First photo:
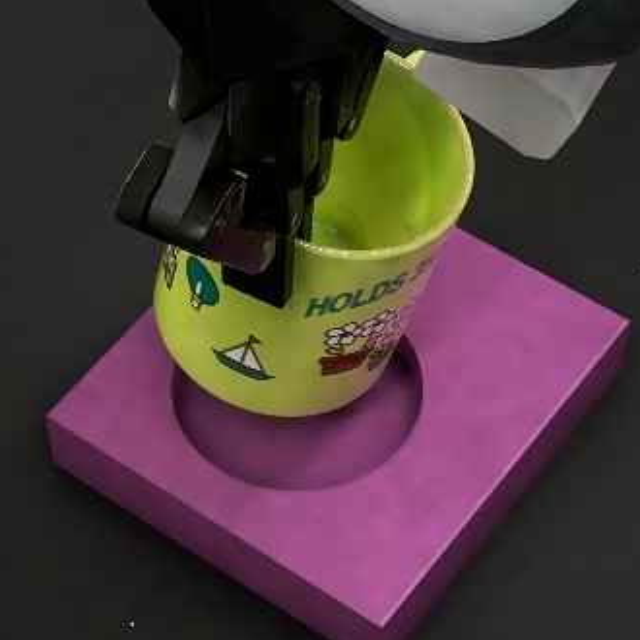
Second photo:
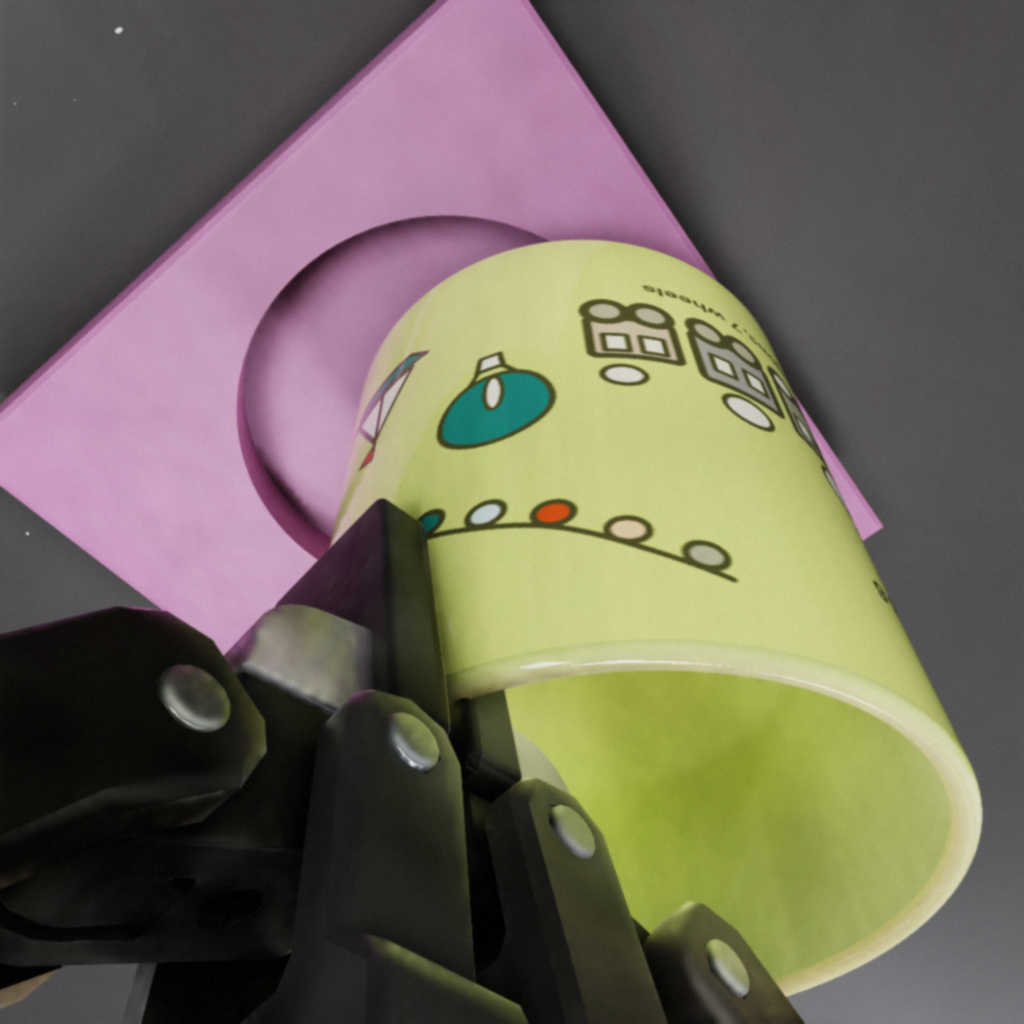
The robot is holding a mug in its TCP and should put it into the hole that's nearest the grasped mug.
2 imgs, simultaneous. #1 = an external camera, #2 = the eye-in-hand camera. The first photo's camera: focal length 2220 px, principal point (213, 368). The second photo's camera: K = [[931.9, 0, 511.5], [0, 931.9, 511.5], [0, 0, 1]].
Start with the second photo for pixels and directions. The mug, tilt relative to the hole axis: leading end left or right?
right
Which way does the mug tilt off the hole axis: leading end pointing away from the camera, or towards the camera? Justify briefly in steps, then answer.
Leading end at (569, 434)
50 mm back along its center line: (590, 614)
If it were straight, that would be at (630, 566)
The difference has a component of 38.9 px away from the camera
At about 5.15 px/mm, that's 38.9 / 5.15 = 7.6 mm
Its tail end leans asin(7.6 / 50) = 9° that way, so its leading end points towards the camera
Answer: towards
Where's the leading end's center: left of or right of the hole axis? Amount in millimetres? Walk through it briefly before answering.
Leading end at (569, 434), hole at (448, 426)
Gap along the axis ≈ 10.3 mm
Pushed straight in, it lands at (560, 414)
Its miss has a component of 110.4 px right
Scale that way ≈ 4.77 px/mm
Offset = 110.4 / 4.77 = 23.1 mm
Answer: right, 23.1 mm
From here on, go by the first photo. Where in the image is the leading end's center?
(274, 313)
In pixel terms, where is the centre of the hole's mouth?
(297, 384)
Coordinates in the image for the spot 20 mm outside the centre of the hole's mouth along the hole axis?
(296, 349)
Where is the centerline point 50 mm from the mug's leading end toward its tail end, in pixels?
(306, 228)
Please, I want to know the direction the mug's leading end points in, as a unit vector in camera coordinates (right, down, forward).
[-0.18, 0.52, 0.83]
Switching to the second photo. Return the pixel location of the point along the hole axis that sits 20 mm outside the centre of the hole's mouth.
(456, 468)
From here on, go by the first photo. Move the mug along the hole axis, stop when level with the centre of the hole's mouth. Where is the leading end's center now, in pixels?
(274, 331)
